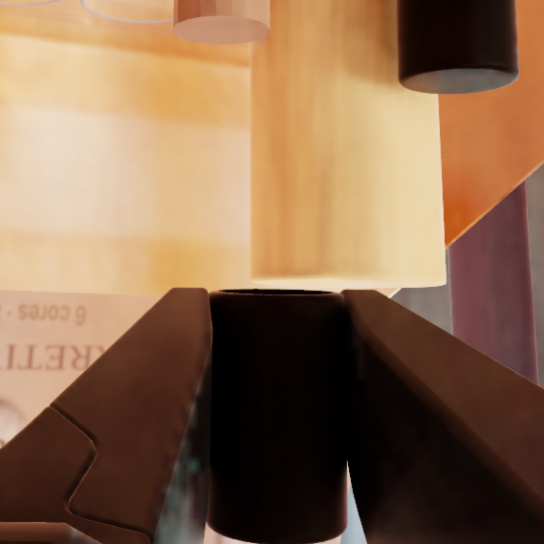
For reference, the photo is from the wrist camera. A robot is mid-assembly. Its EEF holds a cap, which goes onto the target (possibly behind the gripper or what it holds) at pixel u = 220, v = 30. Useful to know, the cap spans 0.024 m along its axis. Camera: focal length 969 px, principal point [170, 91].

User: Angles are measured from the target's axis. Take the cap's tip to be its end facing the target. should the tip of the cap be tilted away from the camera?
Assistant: yes

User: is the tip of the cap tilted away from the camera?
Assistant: no

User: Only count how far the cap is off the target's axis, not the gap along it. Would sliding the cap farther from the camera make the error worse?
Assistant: Yes

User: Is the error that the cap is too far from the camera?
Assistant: Yes

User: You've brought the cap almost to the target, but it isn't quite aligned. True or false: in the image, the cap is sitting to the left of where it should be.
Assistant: False

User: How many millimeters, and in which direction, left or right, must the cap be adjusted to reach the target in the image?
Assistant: 6.1 mm, left
